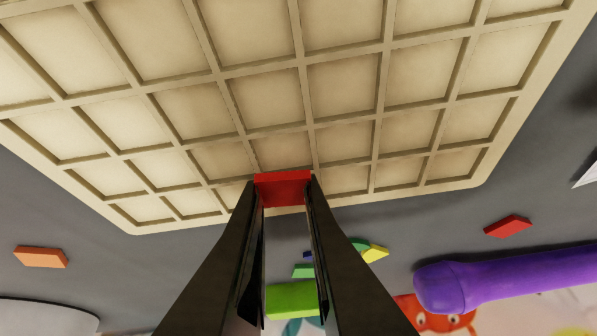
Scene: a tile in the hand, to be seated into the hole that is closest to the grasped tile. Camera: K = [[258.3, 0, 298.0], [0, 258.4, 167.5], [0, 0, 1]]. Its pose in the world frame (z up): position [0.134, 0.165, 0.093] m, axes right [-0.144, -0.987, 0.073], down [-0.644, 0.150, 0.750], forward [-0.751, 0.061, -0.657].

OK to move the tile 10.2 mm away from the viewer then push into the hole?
No. That move goes the wrong way. Swing the tile's rear end 6° toward the viewer, pivoting on its leading end. Roll it 4° anticlockwise, as seen from its rear end. Shift the tile 10.2 mm toward the viewer. Then slide it straight in.
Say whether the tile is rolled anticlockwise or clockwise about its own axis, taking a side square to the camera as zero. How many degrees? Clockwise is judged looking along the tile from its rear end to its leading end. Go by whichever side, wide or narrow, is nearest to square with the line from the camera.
anticlockwise, 5°
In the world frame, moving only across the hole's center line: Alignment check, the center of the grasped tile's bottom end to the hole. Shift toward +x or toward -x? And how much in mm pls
+x, 10.1 mm
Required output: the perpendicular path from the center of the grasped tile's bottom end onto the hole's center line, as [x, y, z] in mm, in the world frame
[10.1, -1.5, 0.0]
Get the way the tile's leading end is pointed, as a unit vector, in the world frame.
[0.10, -0.04, -0.99]
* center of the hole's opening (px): (283, 155)
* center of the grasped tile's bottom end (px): (285, 185)
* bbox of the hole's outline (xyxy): [248, 130, 313, 176]
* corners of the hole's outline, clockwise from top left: (248, 140), (307, 130), (313, 169), (263, 176)
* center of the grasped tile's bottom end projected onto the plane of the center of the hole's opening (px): (284, 169)
